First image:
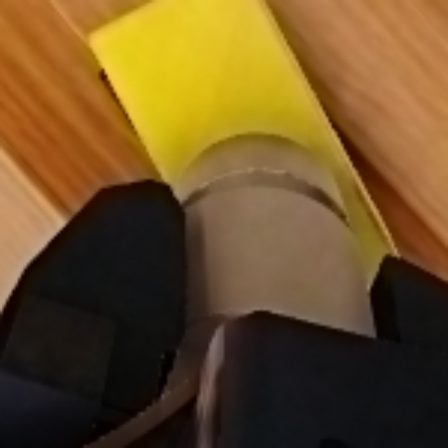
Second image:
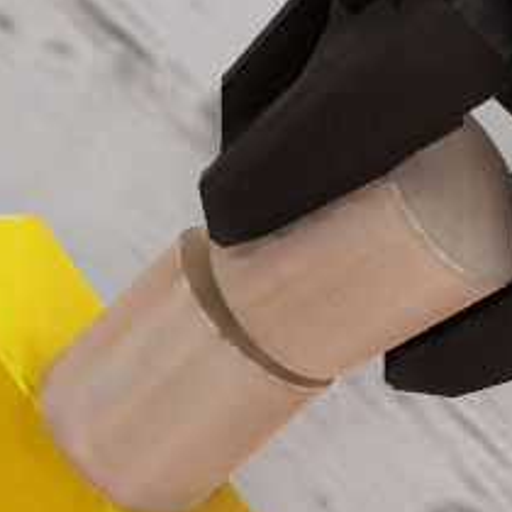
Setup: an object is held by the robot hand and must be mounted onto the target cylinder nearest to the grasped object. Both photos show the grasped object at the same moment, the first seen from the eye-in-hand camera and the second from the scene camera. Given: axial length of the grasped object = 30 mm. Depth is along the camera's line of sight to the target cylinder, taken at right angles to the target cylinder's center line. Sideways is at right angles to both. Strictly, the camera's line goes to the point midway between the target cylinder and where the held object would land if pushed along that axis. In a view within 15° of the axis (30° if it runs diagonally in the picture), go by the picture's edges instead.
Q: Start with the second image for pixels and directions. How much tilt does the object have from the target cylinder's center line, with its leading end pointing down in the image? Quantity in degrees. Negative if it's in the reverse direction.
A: -10
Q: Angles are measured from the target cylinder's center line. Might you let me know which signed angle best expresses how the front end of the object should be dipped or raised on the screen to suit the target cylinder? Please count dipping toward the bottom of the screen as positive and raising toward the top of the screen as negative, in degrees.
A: +10°
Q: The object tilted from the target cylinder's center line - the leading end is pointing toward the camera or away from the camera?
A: away
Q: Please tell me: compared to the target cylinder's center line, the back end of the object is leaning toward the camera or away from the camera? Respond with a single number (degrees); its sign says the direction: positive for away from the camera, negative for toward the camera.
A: -11
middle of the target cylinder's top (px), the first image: x=258, y=265
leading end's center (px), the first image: x=257, y=277
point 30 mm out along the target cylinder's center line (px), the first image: x=261, y=341
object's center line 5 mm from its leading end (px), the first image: x=257, y=297
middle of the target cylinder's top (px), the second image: x=261, y=304
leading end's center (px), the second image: x=287, y=281
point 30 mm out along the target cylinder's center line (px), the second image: x=417, y=161
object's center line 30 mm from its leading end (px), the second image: x=457, y=179
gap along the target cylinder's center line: 5.2 mm
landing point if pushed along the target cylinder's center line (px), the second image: x=261, y=305
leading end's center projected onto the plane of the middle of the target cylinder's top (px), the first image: x=257, y=266
